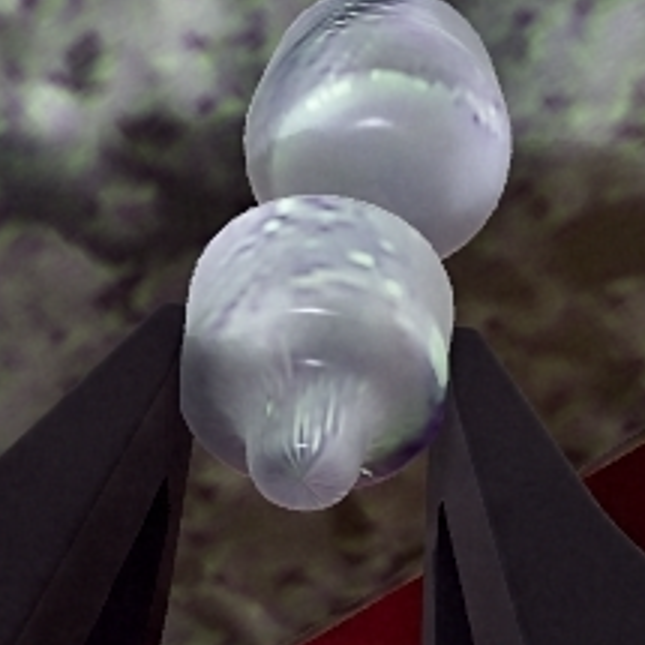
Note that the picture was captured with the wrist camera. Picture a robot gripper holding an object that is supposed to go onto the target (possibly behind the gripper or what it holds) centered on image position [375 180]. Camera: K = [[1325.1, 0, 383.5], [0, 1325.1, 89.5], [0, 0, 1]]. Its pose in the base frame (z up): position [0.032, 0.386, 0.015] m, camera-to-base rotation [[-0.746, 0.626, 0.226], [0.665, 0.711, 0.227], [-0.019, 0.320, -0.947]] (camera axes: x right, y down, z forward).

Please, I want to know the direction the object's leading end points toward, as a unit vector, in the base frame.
[-0.16, -0.16, -0.97]

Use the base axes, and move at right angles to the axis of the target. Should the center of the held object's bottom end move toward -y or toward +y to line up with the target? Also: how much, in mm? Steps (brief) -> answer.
Move to the right ≈ 3.9 mm, along [-0.68, 0.74, 0.00]
Move further from the camera ≈ -1.6 mm, along [0.74, 0.68, 0.00]
y: 3.9 × 0.74 + -1.6 × 0.68 = 1.8 mm
Answer: 1.8 mm +y

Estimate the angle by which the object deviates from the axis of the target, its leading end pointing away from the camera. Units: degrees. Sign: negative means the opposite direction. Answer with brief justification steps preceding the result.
If it were straight, the object would be seen about 28° from end-on
It's seen about 41° from end-on
Its rear end leans 41 - 28 = 13° further from the camera, so its leading end points nearer to the camera
Answer: -13

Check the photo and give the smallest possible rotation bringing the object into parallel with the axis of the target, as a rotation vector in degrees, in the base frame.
[9, -9, 0]

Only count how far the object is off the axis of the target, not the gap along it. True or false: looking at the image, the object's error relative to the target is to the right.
False

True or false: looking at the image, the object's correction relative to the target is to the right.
True

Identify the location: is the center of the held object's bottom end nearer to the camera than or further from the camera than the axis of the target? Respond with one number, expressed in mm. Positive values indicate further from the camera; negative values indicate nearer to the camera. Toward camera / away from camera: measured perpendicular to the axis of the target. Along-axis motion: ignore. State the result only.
1.6

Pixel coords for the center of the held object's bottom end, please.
(323, 294)

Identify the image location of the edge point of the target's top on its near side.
(383, 103)

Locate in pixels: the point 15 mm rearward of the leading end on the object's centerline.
(308, 420)

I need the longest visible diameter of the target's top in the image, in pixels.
163

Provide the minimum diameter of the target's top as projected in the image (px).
150

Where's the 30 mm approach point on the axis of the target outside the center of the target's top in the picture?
(366, 320)

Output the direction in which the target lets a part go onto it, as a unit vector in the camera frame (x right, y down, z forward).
[0.02, -0.32, 0.95]

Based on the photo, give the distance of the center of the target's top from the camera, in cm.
13.8 cm

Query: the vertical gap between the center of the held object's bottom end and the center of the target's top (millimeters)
23.2

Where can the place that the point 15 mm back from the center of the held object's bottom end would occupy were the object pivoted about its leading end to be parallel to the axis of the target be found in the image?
(310, 385)

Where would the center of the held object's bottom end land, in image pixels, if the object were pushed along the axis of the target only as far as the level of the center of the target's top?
(337, 190)

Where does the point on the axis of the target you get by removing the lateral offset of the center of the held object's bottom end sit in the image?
(368, 282)
